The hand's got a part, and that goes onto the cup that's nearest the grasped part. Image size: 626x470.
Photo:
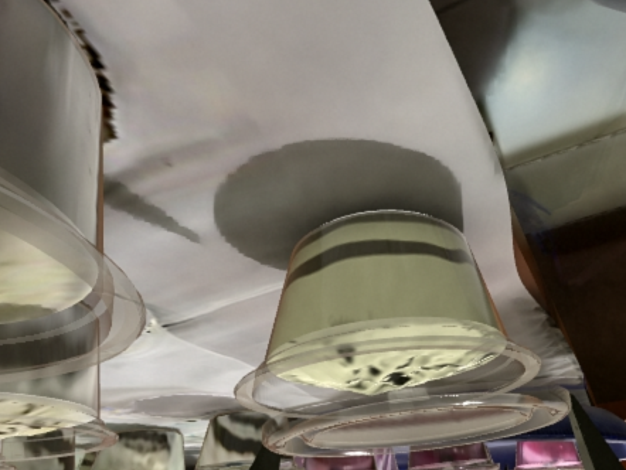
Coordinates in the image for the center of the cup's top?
[391, 391]

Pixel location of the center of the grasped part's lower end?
[417, 418]

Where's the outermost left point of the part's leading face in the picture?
[268, 435]

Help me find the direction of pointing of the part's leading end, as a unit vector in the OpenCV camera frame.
[-0.10, -0.87, 0.48]

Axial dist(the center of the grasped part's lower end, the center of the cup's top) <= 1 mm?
No

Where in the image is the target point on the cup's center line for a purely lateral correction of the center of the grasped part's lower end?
[394, 418]

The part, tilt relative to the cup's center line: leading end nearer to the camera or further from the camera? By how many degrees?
1 degree further

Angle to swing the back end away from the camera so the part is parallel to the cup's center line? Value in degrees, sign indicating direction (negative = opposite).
1

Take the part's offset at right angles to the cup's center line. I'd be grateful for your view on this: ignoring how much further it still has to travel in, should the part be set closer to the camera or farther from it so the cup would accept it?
closer

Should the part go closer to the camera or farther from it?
Closer
